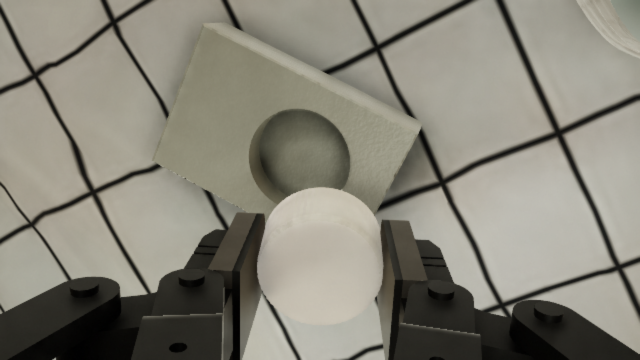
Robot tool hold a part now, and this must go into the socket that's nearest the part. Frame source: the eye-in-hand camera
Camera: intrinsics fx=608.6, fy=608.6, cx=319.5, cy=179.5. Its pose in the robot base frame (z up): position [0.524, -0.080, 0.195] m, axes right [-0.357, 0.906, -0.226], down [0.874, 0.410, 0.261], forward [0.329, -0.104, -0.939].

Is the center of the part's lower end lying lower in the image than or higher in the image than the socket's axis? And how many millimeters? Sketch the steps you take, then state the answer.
Leading end at (322, 241), socket at (298, 161)
Gap along the axis ≈ 27.7 mm
Pushed straight in, it lands at (342, 209)
Its miss has a component of 45.9 px down in the image
Scale that way ≈ 3.12 px/mm
Offset = 45.9 / 3.12 = 14.7 mm
Answer: Lower, 14.7 mm
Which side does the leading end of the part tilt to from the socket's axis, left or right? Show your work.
Leading end at (322, 241)
10 mm back along its center line: (320, 260)
If it were straight, that would be at (313, 255)
The difference has a component of 7.3 px right
At about 3.9 px/mm, that's 7.3 / 3.9 = 1.9 mm
Its rear end leans asin(1.9 / 10) = 11° that way, so its leading end points left
Answer: Left
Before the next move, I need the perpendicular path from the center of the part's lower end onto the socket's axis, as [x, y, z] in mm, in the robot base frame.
[-8.6, -18.2, 0.0]
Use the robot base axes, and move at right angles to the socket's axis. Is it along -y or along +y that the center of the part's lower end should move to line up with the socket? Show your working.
Move right ≈ -13.8 mm, along [-0.37, 0.93, 0.00]
Move down in the image ≈ -14.7 mm, along [0.93, 0.37, 0.00]
y: -13.8 × 0.93 + -14.7 × 0.37 = -18.3 mm
Answer: -y
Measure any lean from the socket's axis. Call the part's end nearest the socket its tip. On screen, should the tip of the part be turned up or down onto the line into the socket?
down
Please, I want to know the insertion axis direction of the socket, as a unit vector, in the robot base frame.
[0.00, 0.00, -1.00]
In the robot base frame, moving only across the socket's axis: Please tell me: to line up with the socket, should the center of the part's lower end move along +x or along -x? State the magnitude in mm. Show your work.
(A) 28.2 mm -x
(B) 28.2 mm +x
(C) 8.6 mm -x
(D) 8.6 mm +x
Move right ≈ -13.8 mm, along [-0.37, 0.93, 0.00]
Move down in the image ≈ -14.7 mm, along [0.93, 0.37, 0.00]
x: -13.8 × -0.37 + -14.7 × 0.93 = -8.6 mm
Answer: C
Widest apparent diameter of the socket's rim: 105 px
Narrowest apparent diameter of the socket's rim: 98 px
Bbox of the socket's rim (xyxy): [248, 108, 350, 211]
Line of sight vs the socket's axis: 20°
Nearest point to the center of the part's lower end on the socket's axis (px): (271, 185)
